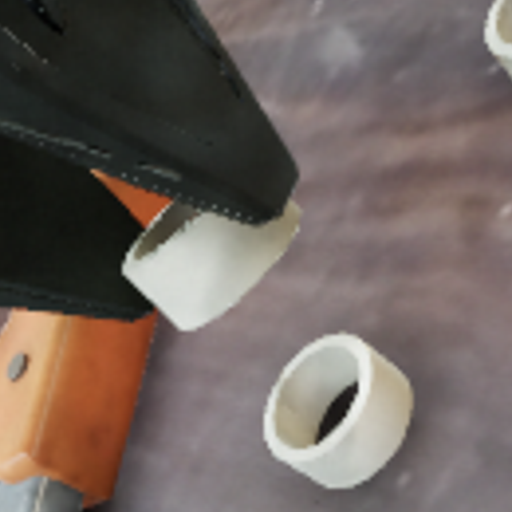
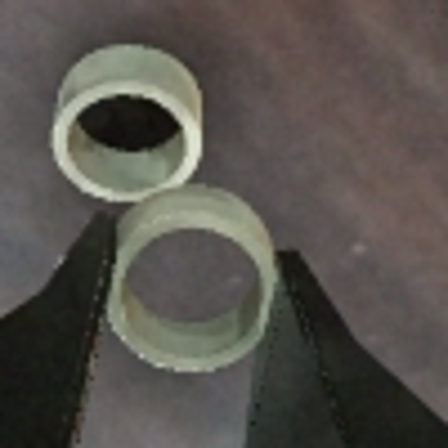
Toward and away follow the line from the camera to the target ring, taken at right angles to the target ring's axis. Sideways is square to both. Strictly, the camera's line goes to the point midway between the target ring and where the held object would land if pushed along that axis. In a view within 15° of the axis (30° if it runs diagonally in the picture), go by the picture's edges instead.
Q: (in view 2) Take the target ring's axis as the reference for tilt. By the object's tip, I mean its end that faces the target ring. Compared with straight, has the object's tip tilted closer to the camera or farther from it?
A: Farther from the camera.
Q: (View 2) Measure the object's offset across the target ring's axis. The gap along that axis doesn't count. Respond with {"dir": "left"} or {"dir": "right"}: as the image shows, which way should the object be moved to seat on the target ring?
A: {"dir": "left"}
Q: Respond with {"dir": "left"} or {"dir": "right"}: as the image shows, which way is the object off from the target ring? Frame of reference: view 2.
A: {"dir": "right"}
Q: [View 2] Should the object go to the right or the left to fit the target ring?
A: It should go to the left.
